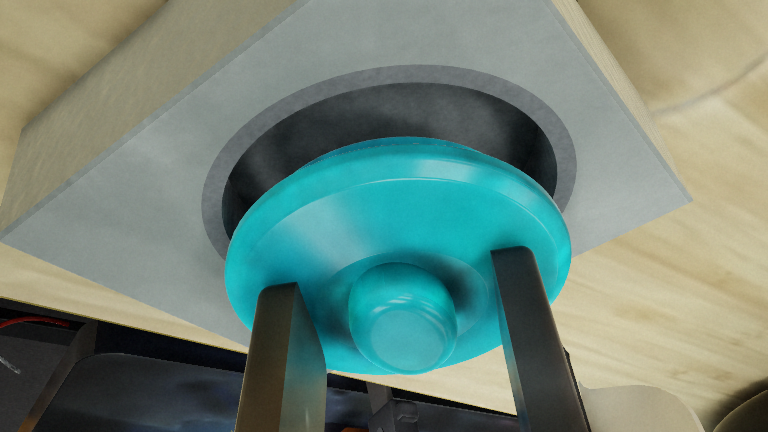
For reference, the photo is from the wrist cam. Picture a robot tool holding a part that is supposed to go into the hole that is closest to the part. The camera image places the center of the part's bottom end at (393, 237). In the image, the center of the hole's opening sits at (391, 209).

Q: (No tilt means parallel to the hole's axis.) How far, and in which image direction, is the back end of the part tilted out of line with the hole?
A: 2° to the left
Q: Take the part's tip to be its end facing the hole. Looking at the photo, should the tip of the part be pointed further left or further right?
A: It should be pointed further left.
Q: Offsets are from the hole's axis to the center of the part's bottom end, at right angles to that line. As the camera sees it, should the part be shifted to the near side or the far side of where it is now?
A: the near side
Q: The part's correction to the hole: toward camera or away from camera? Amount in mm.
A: Toward camera, 3.8 mm.
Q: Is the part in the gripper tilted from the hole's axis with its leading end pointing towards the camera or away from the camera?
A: away
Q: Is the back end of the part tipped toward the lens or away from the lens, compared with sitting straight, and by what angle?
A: Toward the lens, 5°
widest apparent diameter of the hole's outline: 338 px
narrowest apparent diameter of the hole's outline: 210 px
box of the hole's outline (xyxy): [221, 82, 557, 297]
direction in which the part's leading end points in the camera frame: [-0.07, -0.73, 0.68]
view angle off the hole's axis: 52°
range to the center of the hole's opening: 12.5 cm
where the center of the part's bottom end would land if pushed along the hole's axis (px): (391, 222)
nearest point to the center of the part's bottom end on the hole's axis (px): (393, 224)
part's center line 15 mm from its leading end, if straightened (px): (405, 311)
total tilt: 6°
